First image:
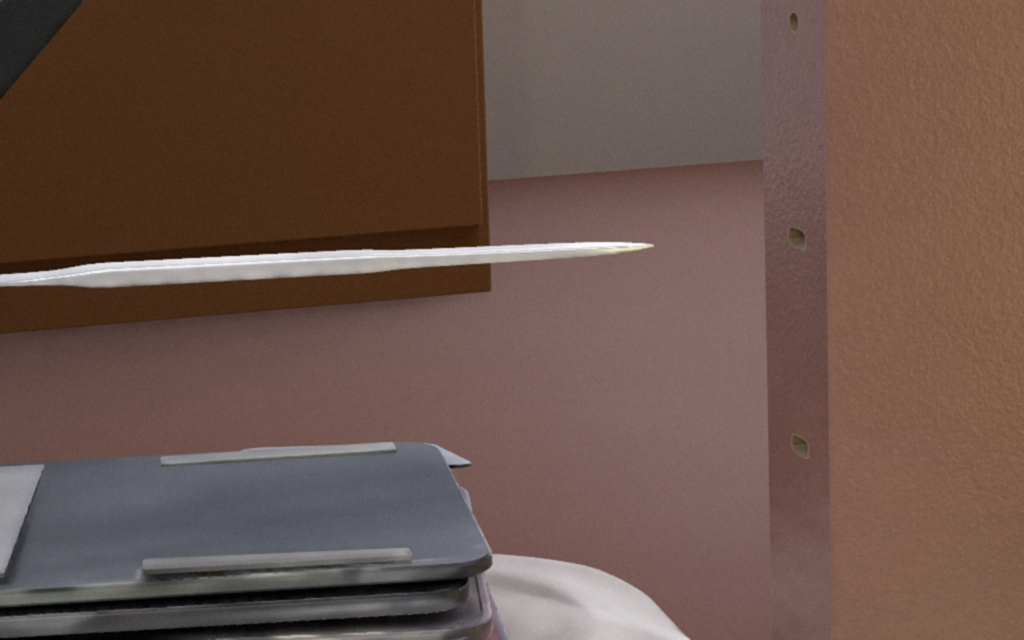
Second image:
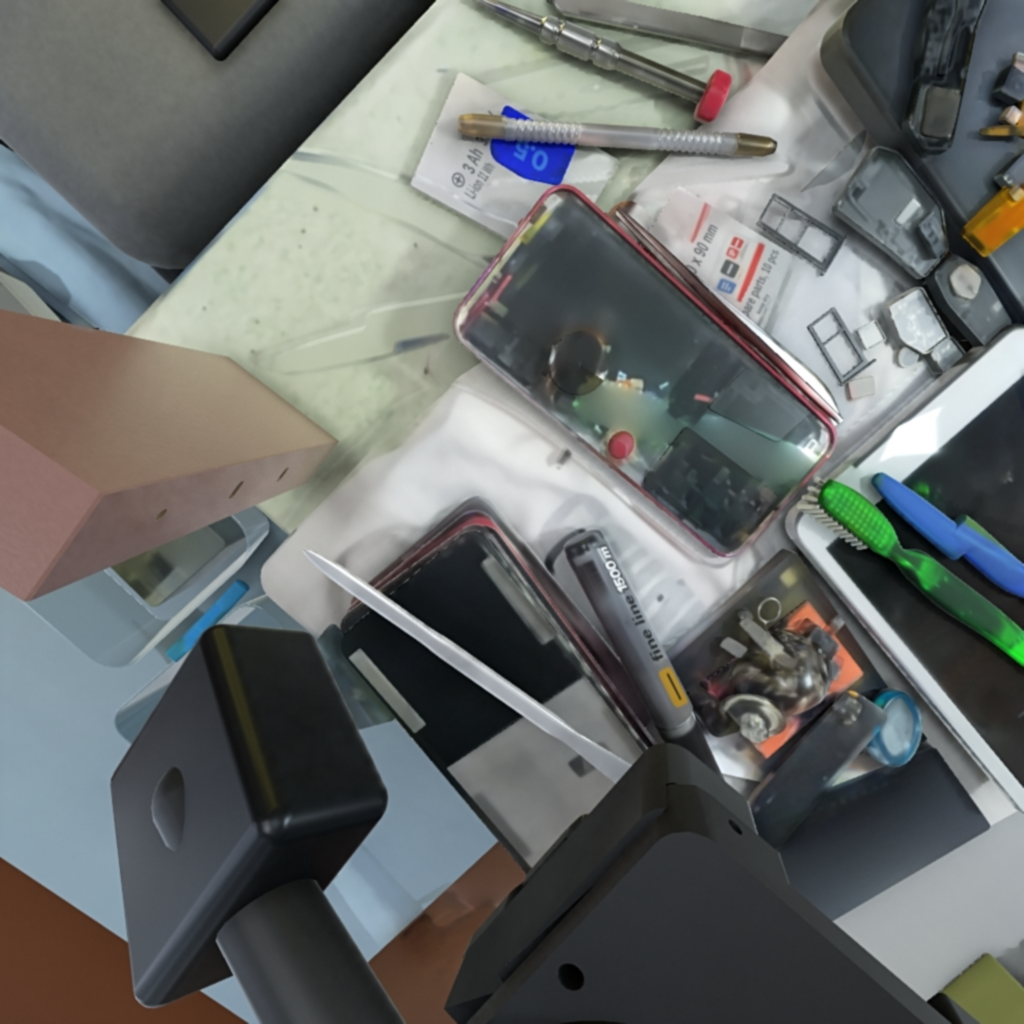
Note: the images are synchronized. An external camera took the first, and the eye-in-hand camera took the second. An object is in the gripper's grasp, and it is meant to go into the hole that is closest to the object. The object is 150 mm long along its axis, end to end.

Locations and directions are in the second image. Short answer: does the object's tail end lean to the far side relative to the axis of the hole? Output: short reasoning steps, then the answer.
If it were straight, the object would be seen about 85° from end-on
It's seen about 81° from end-on
Its tail end leans 85 - 81 = 4° to the near side, so its leading end points to the far side
=> no

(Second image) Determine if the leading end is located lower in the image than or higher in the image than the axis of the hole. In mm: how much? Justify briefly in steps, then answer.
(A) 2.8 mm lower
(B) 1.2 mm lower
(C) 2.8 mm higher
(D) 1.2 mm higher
Leading end at [303, 549], hole at [236, 489]
Gap along the axis ≈ 26.2 mm
Pushed straight in, it lands at [229, 497]
Its miss has a component of 9.7 px toward the bottom of the picture
Scale that way ≈ 3.49 px/mm
Offset = 9.7 / 3.49 = 2.8 mm
=> A

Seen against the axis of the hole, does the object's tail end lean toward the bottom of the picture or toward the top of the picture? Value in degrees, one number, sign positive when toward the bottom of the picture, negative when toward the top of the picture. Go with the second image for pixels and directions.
0
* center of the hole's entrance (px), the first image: [797, 238]
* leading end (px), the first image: [653, 245]
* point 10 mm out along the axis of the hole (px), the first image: [745, 244]
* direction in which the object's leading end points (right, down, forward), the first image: [0.93, -0.06, 0.36]
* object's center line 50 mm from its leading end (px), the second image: [435, 642]
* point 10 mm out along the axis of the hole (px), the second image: [264, 510]
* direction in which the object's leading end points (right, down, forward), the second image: [-0.80, -0.59, -0.10]
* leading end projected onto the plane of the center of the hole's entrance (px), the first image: [790, 230]

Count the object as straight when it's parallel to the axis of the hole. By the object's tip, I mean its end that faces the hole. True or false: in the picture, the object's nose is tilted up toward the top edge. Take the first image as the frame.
False
